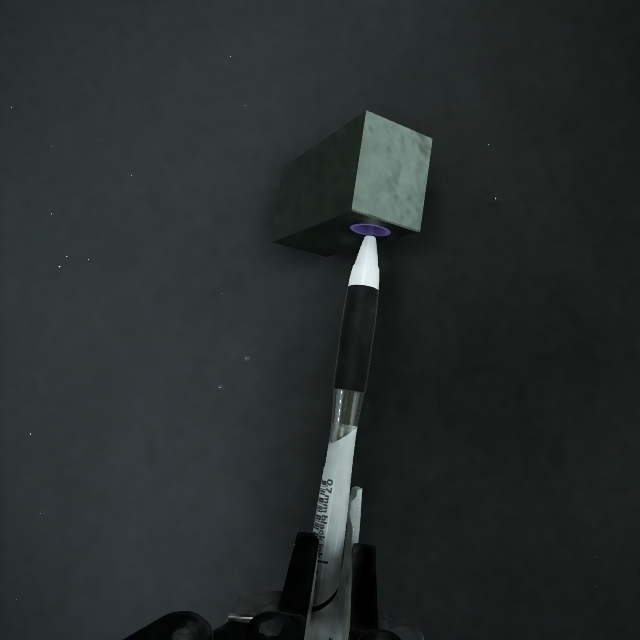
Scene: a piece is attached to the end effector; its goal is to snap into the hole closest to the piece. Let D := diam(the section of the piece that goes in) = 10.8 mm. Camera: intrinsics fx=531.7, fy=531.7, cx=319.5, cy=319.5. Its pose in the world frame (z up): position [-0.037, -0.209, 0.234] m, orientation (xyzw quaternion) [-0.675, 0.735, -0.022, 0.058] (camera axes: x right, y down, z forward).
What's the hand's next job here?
Tilt the piece's rear end 5 degrees farther from the camera, pivoting on its leading end. Shift the piece 2 mm farther from the camera. Then push it straight in.

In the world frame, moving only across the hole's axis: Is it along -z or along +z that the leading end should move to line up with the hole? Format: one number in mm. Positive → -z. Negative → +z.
2

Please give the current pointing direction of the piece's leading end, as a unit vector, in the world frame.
[0.97, -0.22, -0.09]

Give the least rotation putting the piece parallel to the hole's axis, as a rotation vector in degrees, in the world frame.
[-1, -5, 0]

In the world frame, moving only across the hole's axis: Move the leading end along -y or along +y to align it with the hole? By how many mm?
0 mm

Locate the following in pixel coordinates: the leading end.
[370, 237]

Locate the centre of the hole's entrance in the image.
[370, 230]

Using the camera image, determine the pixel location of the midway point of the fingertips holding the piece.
[331, 566]

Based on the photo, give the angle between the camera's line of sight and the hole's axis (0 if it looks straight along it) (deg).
74

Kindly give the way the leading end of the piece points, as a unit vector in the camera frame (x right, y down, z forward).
[0.15, -0.97, 0.19]

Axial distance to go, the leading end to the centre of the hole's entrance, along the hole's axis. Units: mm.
3 mm

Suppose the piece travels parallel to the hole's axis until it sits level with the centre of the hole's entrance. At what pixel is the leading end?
[371, 228]
